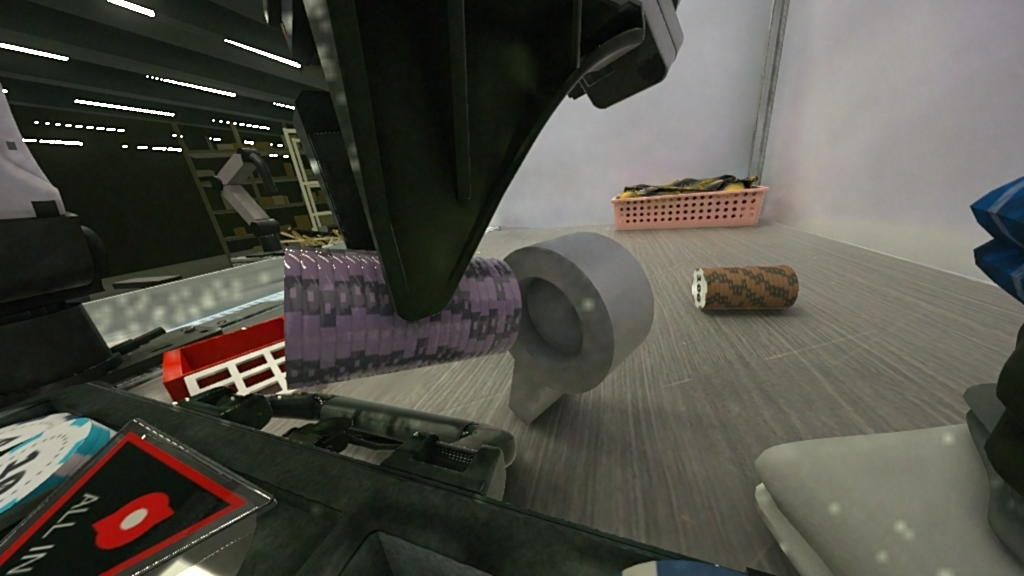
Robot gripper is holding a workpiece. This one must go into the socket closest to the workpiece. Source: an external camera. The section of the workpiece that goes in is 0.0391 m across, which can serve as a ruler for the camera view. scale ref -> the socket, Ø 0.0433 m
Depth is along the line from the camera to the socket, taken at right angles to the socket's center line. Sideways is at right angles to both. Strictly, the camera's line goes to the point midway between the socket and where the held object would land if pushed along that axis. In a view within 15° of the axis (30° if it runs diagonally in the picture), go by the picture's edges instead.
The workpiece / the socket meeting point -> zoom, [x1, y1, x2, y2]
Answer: [190, 46, 720, 576]
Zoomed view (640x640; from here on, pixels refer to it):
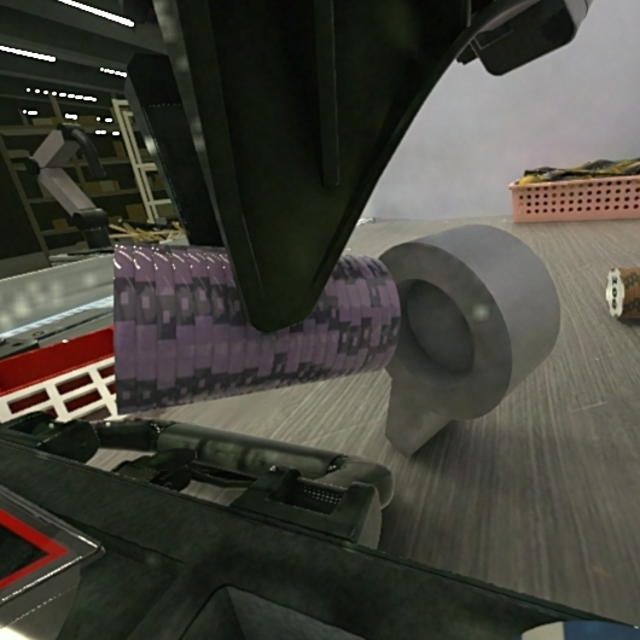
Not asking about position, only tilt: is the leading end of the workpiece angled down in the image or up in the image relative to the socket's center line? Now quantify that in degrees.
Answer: Down, 17°
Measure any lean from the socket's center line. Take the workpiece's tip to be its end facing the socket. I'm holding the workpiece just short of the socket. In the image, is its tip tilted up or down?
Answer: Down
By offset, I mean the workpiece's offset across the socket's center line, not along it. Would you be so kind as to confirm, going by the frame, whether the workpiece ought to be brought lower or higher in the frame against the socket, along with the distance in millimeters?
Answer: Lower, 15.9 mm
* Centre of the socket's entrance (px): (424, 334)
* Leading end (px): (365, 313)
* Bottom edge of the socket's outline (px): (451, 388)
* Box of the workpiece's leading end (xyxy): [338, 256, 401, 372]
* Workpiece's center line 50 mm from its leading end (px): (199, 323)
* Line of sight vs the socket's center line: 48°
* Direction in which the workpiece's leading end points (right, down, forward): [0.81, -0.01, 0.58]
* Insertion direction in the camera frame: [0.71, -0.29, 0.64]
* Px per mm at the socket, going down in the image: 2.7
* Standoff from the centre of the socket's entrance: 20.4 mm
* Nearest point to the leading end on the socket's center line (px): (384, 357)
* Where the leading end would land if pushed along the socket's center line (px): (406, 295)
